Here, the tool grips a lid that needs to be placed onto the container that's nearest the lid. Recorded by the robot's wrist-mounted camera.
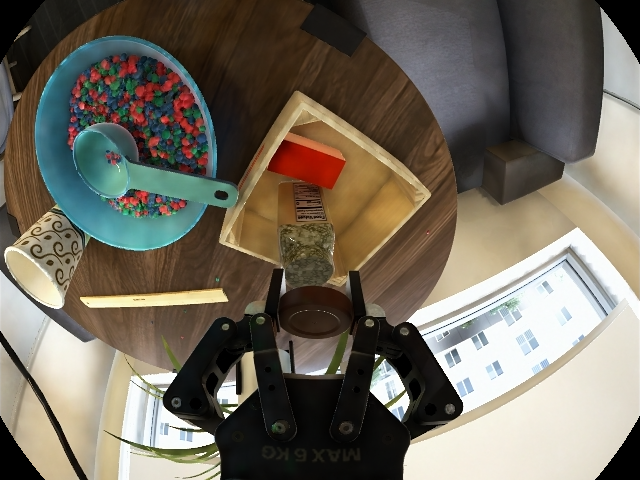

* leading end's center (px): [315, 307]
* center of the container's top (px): [309, 274]
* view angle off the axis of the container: 49°
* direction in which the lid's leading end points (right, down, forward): [0.03, -0.66, 0.75]
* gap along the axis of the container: 29 mm
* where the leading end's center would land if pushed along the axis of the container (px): [309, 273]
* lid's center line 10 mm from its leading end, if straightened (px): [317, 321]
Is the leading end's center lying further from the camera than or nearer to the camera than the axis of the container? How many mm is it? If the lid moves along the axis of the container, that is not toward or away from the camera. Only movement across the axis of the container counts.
nearer, 2 mm
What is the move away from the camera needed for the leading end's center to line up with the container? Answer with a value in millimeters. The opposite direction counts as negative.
2
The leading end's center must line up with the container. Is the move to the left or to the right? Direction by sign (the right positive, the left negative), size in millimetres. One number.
-1
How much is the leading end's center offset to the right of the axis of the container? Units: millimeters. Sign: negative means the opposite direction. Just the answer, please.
1
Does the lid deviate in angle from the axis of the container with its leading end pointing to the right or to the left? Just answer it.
right
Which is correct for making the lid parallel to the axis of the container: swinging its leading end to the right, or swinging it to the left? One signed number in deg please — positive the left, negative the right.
10
